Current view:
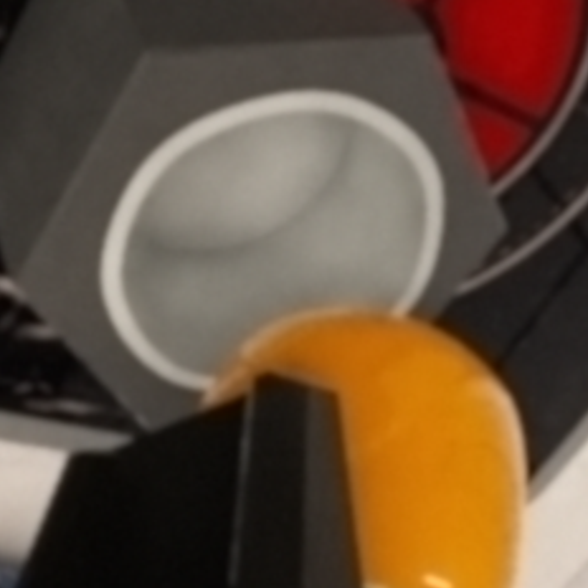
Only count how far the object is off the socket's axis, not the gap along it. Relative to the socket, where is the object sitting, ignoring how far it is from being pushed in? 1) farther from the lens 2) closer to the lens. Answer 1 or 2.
1
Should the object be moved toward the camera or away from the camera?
toward the camera
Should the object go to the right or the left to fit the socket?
It should go to the left.
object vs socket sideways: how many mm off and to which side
2.2 mm, right
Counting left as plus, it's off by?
-2.2 mm
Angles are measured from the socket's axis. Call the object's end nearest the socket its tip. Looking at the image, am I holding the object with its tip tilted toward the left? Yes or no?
No
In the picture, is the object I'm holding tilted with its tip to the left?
No
